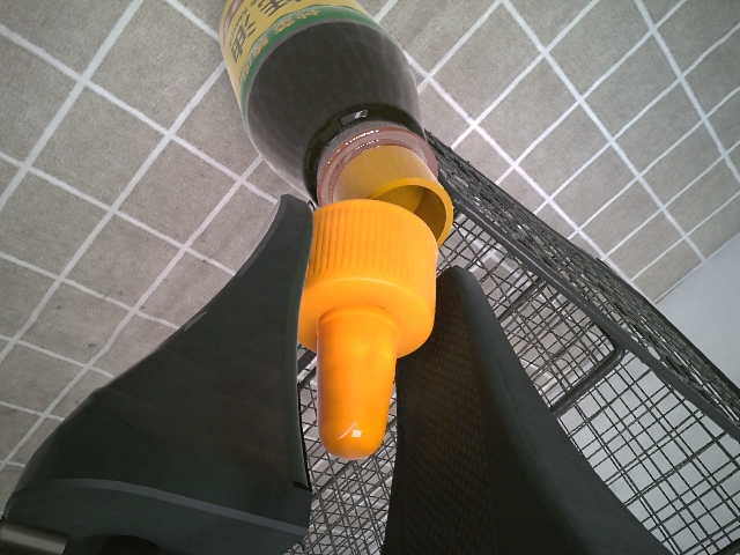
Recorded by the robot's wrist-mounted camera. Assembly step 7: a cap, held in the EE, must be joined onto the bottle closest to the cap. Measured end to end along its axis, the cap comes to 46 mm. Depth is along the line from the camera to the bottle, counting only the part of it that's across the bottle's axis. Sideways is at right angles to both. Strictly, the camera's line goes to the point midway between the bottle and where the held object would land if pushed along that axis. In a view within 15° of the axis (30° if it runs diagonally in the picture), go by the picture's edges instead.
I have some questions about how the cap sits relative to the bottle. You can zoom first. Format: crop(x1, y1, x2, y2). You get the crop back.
crop(240, 90, 630, 480)
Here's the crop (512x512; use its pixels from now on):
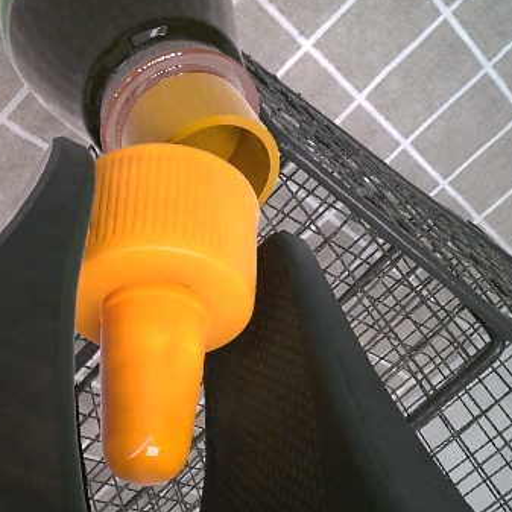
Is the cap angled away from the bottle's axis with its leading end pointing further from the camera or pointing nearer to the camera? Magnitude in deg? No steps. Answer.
nearer, 3.0°
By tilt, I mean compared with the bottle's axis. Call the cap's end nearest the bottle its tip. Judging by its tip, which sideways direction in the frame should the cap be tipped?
Left
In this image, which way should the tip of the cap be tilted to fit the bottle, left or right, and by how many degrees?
Left, 21.4 degrees
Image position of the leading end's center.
(162, 211)
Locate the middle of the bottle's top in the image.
(213, 179)
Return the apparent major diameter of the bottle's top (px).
145 px
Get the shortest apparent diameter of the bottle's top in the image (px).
111 px
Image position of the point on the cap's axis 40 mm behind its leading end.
(148, 435)
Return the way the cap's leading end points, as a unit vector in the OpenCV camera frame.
[0.04, -0.77, 0.64]
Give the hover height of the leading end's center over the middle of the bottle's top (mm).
5.8 mm
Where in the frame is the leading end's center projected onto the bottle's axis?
(224, 197)
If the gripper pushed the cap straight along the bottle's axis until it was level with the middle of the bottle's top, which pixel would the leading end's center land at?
(153, 192)
